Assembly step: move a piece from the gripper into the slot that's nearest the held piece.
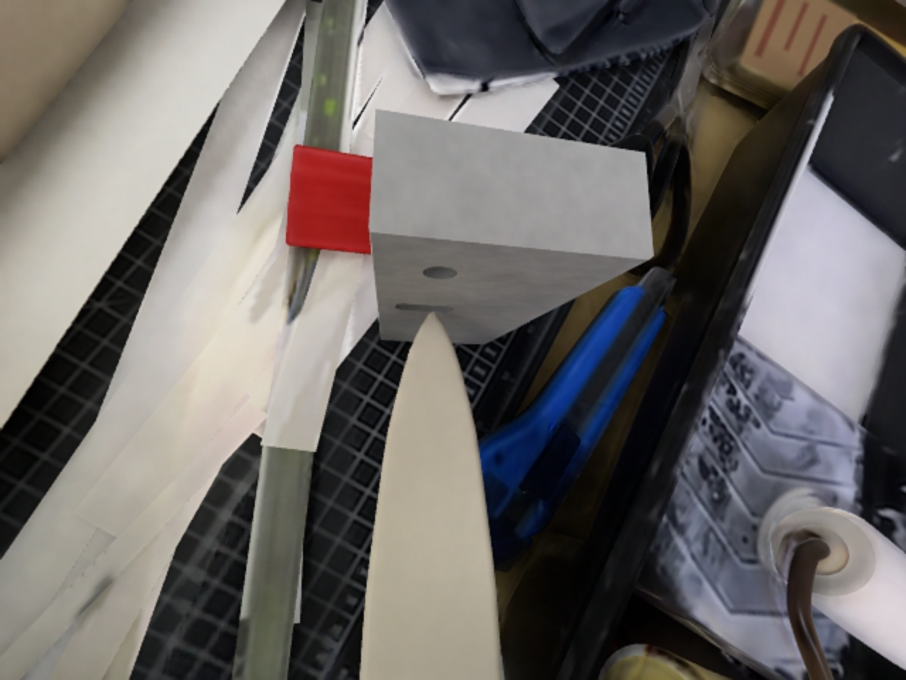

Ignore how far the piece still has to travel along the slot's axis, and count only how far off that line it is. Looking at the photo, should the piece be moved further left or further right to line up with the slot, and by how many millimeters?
Further left, 2.1 mm
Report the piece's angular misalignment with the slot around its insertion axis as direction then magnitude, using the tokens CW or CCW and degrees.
CCW 8
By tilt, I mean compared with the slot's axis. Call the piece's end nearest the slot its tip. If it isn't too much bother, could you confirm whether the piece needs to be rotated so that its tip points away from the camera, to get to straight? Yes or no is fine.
No
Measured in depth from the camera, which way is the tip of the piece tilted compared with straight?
Away from the camera
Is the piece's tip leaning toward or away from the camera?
It's leaning away from the camera.
